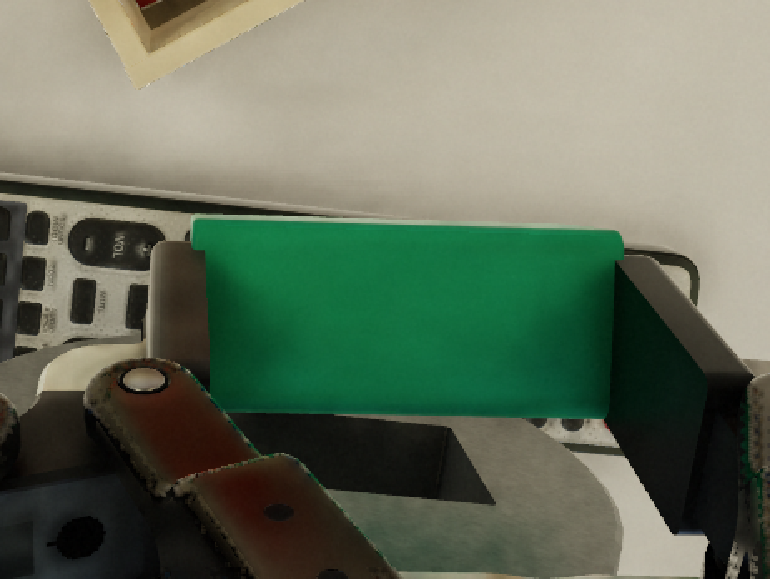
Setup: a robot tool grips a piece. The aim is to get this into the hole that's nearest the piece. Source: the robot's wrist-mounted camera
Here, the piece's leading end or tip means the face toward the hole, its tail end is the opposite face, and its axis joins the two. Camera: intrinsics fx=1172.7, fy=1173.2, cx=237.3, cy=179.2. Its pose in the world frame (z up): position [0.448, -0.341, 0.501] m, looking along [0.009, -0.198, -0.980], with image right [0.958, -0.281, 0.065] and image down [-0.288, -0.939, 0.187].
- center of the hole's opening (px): (276, 443)
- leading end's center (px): (388, 401)
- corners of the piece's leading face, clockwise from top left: (185, 382), (560, 390), (619, 422), (186, 414)
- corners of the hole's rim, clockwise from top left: (82, 389), (450, 426), (497, 505), (67, 464)
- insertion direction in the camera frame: [-0.13, 0.98, 0.18]
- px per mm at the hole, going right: 6.3
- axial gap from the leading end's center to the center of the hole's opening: 1.3 cm
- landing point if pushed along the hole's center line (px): (375, 484)
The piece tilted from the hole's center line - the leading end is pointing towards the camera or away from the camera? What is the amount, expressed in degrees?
10° towards
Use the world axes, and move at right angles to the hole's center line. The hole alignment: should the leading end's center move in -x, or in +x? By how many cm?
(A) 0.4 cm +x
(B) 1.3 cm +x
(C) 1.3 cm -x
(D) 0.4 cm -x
C
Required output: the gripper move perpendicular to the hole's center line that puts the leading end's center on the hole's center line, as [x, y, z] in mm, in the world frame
[-12.7, 5.6, -12.0]
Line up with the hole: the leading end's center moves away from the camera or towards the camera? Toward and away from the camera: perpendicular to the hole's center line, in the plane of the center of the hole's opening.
away
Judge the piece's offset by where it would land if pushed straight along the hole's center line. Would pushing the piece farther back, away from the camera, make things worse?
No
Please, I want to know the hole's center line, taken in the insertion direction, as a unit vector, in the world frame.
[-0.40, -0.92, 0.00]
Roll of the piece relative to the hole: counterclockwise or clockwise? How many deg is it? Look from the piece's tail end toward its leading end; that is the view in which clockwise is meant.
1° clockwise
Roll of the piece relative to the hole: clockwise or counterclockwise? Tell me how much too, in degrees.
1° clockwise
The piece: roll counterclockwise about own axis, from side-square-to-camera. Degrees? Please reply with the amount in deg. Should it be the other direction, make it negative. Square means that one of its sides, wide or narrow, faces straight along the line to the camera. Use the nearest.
+11
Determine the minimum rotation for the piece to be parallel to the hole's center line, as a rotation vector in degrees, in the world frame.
[10, -4, -5]
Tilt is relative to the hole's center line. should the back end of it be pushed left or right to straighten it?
right
